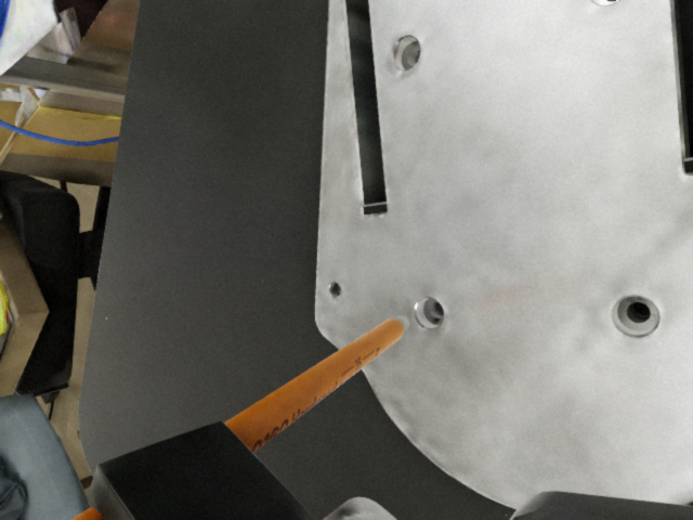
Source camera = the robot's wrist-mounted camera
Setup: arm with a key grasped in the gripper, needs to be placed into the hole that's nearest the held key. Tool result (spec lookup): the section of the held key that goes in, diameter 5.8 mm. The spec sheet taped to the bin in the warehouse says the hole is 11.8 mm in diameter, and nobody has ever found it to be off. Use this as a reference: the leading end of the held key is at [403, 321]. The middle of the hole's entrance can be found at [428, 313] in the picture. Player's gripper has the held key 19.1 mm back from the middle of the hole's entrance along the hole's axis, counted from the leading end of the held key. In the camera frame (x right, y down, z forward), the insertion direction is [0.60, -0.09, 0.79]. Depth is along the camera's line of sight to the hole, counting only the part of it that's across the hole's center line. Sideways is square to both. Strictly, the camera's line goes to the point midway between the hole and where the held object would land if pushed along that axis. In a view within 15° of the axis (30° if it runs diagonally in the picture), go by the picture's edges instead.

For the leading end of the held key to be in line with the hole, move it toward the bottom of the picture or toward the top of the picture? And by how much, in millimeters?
Down, 0.2 mm
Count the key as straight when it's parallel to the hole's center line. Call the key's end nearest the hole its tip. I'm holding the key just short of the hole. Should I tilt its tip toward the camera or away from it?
Toward the camera.
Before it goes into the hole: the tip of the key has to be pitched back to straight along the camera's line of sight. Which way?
Toward the lens
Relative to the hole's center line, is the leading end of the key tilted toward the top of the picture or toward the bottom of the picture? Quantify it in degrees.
Up, 5.8°
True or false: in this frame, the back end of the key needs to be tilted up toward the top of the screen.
True
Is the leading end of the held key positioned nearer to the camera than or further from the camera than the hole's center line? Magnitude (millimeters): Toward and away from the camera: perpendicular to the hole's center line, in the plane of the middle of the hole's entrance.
Nearer, 0.1 mm
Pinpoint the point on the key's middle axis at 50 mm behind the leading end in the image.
[345, 363]
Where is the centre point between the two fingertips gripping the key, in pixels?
[146, 485]
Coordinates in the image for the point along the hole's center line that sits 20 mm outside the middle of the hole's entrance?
[402, 322]
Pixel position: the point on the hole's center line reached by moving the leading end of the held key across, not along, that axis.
[403, 322]
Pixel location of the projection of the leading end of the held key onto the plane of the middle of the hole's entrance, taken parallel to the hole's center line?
[429, 312]
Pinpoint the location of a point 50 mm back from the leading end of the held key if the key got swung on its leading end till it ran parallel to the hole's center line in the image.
[312, 354]
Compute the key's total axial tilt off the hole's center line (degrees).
12.5°
